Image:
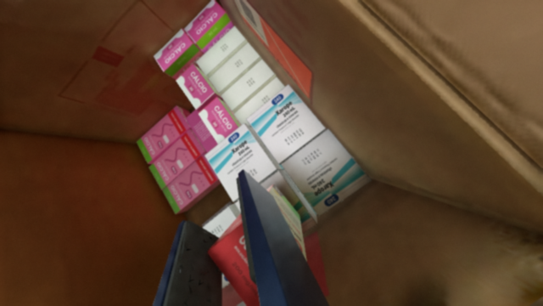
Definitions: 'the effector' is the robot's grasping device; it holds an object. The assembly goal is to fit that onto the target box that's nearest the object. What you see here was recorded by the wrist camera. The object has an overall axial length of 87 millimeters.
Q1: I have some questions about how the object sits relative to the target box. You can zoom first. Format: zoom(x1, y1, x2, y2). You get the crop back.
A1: zoom(190, 120, 350, 280)
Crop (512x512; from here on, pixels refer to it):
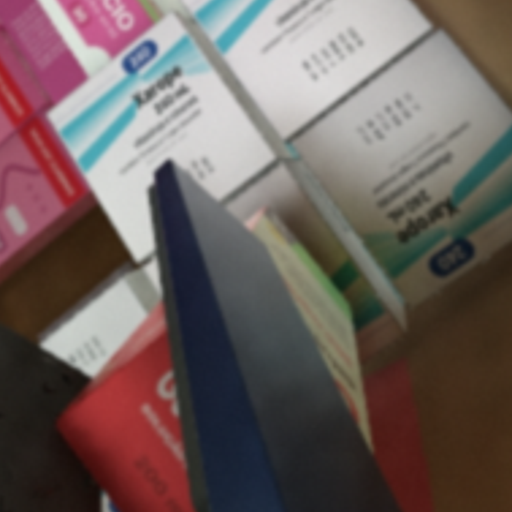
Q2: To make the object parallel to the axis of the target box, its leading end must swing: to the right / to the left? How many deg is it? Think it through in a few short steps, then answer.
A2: Leading end at (267, 287)
10 mm back along its center line: (264, 297)
If it were straight, that would be at (260, 295)
The difference has a component of 4.2 px to the right
At about 3.35 px/mm, that's 4.2 / 3.35 = 1.3 mm
Its back end leans asin(1.3 / 10) = 7° that way, so its leading end points to the left
Answer: right, 7 deg
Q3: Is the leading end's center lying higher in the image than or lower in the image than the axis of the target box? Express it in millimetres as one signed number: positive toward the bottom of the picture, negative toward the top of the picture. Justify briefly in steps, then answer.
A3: Leading end at (267, 287), target box at (266, 299)
Gap along the axis ≈ 6.8 mm
Pushed straight on, it lands at (272, 282)
Its miss has a component of 16.9 px toward the top of the picture
Scale that way ≈ 3.21 px/mm
Offset = 16.9 / 3.21 = 5.3 mm
Answer: -5.3
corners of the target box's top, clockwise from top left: (140, 266), (283, 159), (408, 335), (247, 442)
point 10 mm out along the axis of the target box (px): (258, 307)
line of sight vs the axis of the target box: 19 deg
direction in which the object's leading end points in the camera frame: [0.11, 0.03, 0.99]
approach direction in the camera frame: [0.23, 0.09, 0.97]
